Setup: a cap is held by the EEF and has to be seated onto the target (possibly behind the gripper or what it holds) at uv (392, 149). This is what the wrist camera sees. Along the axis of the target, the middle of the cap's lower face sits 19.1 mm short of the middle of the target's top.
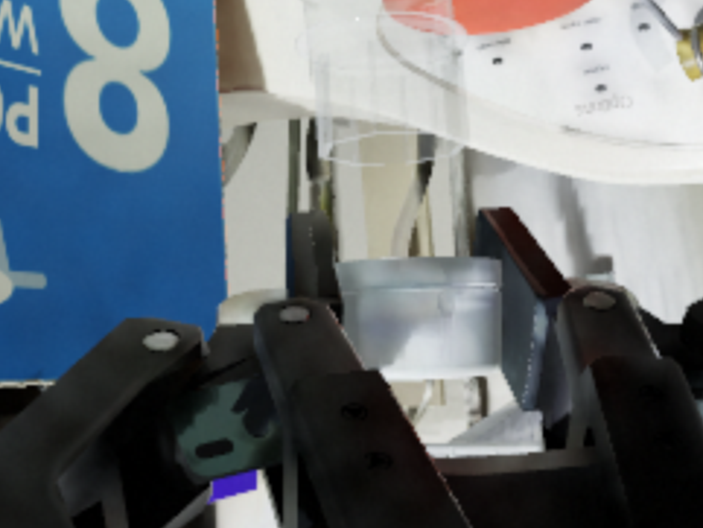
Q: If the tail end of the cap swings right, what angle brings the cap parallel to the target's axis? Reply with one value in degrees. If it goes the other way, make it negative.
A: 2
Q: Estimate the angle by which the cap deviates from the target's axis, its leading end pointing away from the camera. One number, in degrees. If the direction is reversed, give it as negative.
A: -1
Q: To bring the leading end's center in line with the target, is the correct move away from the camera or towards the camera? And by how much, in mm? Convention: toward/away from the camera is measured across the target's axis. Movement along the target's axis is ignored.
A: Unclear from this view: somewhere between 9.0 mm towards and 1.0 mm away. I'd look again from closer, or from another side.
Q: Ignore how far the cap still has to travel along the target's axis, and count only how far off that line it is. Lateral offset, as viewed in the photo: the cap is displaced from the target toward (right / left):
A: Right
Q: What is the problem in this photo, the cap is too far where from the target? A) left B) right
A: B
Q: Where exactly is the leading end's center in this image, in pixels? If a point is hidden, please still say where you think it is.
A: [412, 264]
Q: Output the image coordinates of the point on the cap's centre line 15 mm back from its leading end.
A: [414, 350]
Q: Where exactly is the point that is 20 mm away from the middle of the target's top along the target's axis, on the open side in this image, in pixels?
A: [399, 266]
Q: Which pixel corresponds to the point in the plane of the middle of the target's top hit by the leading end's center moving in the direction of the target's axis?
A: [406, 156]
